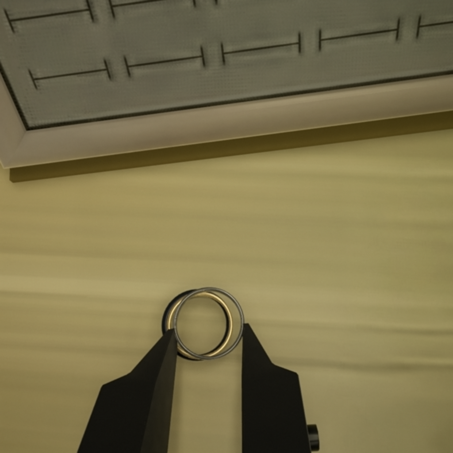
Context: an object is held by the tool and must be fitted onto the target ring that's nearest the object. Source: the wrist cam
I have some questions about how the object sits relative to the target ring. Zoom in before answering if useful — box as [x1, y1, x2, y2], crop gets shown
[150, 250, 310, 410]
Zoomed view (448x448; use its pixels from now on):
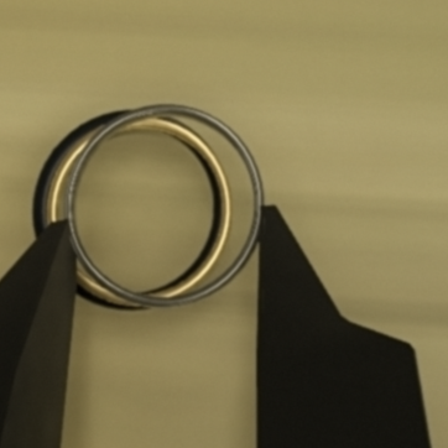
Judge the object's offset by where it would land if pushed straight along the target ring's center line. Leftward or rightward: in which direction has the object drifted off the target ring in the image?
Rightward
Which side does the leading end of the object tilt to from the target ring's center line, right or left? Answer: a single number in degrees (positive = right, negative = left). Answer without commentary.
1
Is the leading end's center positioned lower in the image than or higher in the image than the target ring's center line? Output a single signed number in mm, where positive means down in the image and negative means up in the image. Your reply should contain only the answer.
1
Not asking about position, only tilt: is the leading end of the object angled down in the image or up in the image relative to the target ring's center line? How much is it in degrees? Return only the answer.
down, 1 degree
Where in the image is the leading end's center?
(165, 206)
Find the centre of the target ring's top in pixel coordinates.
(138, 208)
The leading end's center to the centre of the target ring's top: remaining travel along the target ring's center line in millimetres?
Unclear from nearly end-on: roughly 9 to 27 mm. A side view would help.
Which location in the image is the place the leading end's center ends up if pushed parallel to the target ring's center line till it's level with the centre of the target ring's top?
(175, 217)
